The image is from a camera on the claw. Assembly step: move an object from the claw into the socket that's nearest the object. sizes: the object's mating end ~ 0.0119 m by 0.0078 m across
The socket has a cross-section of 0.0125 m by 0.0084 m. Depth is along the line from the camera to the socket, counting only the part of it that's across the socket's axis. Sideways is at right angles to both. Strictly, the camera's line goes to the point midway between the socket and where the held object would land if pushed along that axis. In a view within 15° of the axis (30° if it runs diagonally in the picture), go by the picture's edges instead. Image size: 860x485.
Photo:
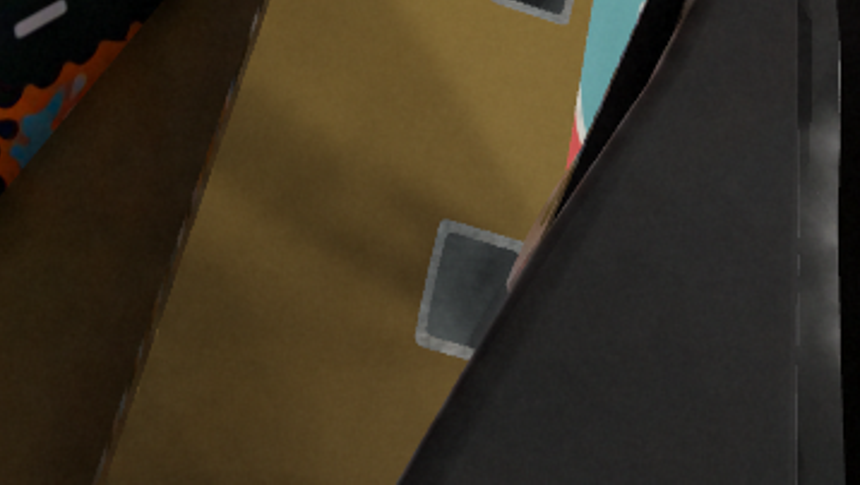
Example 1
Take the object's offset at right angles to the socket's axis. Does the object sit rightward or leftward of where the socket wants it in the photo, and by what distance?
Rightward, 5.7 mm
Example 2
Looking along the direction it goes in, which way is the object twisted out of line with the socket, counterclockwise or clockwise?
It's twisted 12° clockwise out of line.
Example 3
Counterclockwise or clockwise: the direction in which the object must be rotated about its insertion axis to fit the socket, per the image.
counterclockwise
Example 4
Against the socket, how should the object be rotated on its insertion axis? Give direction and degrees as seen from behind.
Anticlockwise 12°
